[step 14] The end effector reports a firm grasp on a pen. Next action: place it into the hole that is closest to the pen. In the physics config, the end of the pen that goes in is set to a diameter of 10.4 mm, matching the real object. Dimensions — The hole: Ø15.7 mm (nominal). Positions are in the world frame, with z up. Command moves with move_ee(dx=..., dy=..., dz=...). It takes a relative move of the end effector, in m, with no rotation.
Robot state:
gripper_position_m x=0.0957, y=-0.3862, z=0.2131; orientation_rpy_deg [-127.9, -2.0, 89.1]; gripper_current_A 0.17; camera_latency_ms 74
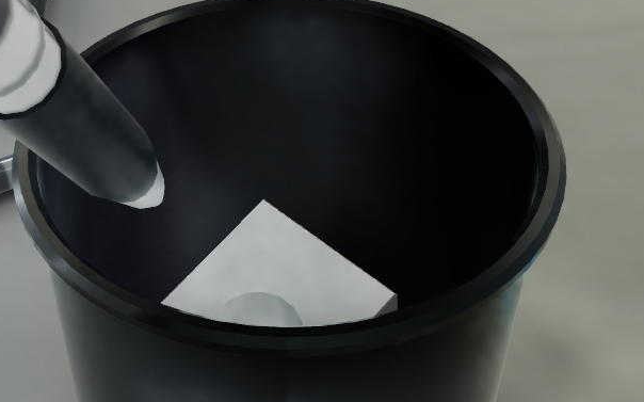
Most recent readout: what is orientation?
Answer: [-127.9, -2.0, 89.1]
